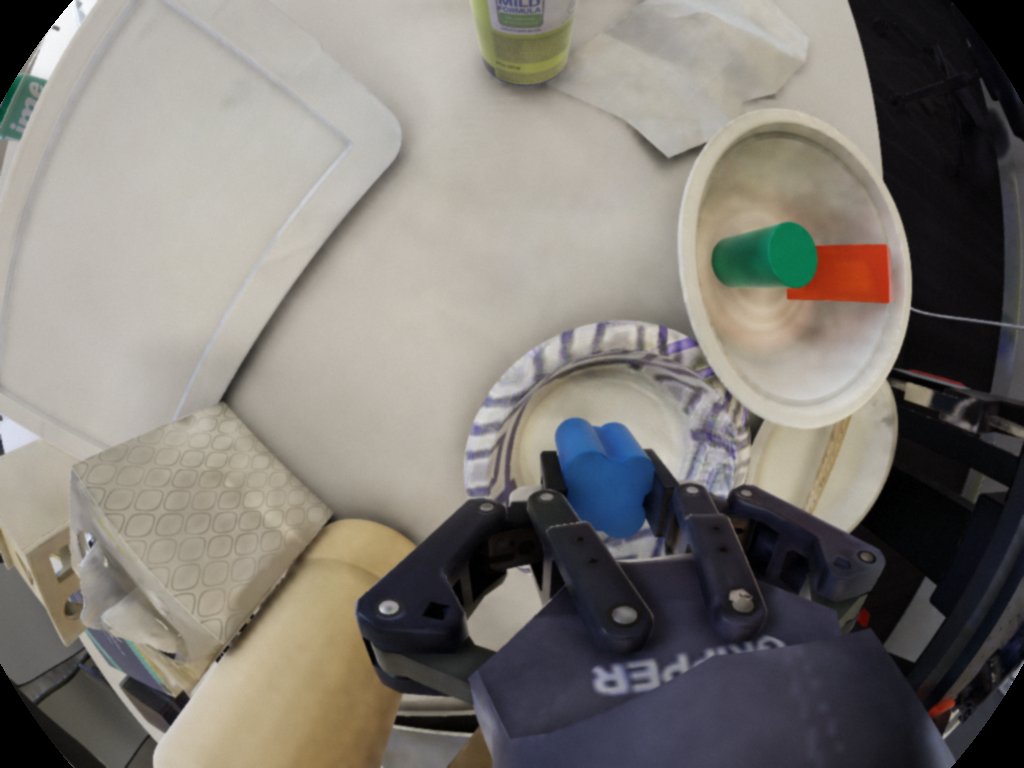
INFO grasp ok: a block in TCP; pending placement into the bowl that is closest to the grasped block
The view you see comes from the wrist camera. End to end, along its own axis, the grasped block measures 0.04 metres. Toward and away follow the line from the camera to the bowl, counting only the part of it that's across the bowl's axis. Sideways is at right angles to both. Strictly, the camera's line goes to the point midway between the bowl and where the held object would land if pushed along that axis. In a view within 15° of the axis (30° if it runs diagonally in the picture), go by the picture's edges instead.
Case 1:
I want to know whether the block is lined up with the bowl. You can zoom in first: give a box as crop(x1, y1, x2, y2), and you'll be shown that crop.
crop(340, 80, 940, 680)
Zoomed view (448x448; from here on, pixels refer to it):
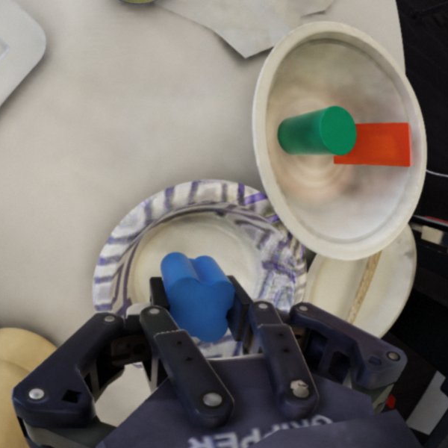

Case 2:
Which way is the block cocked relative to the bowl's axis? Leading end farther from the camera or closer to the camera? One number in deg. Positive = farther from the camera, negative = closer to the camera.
-1

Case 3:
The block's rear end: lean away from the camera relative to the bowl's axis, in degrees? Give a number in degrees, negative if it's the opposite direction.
1

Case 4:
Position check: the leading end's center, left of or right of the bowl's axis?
Left

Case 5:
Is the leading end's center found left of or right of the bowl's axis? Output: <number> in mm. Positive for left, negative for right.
8.3

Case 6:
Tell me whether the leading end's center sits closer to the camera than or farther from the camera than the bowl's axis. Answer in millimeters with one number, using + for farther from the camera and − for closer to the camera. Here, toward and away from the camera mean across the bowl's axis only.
-19.6

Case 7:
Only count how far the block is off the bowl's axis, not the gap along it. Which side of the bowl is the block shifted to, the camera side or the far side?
The camera side, 19.6 mm.
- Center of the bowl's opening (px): (208, 299)
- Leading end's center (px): (186, 281)
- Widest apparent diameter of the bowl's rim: 188 px
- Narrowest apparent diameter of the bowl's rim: 166 px
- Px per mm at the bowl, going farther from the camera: 1.3
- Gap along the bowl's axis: 1.9 mm
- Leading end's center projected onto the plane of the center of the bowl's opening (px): (186, 280)
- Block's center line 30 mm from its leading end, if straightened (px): (194, 302)
